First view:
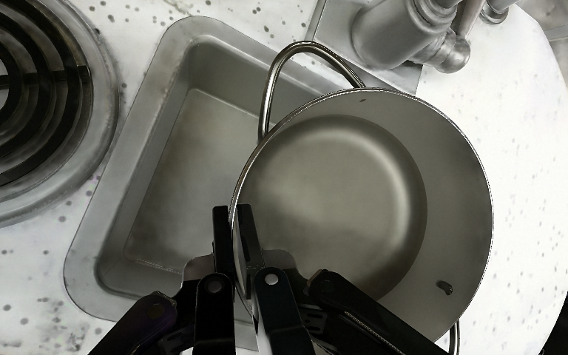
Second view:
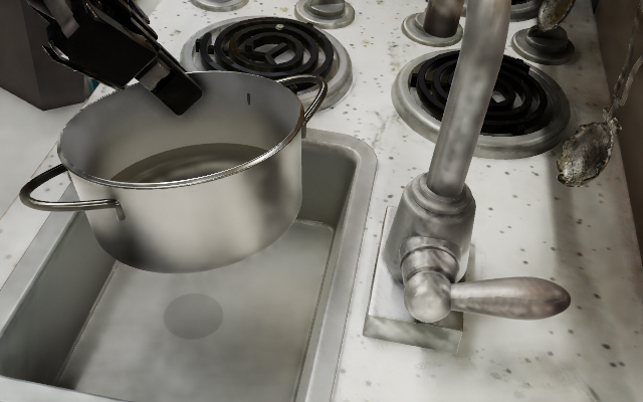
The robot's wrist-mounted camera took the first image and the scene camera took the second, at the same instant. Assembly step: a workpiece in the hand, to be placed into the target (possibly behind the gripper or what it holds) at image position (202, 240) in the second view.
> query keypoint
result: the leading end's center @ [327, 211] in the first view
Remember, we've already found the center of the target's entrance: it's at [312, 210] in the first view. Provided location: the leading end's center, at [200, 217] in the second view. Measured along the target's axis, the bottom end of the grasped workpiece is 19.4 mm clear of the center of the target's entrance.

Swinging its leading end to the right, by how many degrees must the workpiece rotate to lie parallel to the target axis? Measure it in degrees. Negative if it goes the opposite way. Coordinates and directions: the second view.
-7.4

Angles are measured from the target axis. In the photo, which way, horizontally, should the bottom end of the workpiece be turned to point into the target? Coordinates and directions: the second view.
Left

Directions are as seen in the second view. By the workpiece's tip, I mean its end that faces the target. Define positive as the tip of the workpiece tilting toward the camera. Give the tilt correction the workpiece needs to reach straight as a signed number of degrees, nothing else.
-10.0
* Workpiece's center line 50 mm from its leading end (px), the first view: [362, 226]
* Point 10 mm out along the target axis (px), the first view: [319, 210]
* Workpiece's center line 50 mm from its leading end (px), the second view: [185, 140]
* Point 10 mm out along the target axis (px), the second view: [202, 228]
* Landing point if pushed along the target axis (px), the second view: [201, 241]
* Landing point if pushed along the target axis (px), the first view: [313, 211]

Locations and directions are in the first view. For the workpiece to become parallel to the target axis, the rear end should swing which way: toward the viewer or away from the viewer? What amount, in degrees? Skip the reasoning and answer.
Away, 9.9 degrees

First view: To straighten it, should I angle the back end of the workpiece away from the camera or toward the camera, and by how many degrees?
Away from the camera, 9.9 degrees
